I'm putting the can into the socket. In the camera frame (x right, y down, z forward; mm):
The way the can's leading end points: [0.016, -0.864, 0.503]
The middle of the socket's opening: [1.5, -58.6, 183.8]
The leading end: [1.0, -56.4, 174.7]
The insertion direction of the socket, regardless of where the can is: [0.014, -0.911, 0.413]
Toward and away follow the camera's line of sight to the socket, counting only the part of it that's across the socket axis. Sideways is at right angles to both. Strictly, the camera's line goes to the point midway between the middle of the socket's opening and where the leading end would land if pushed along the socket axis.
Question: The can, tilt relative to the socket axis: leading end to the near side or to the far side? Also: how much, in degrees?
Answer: Far side, 5.8°
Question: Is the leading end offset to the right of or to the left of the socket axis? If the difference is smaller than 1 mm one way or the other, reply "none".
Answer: none
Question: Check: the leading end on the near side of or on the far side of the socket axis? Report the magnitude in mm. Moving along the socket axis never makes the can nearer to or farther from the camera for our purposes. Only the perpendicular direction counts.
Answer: Near side, 7 mm
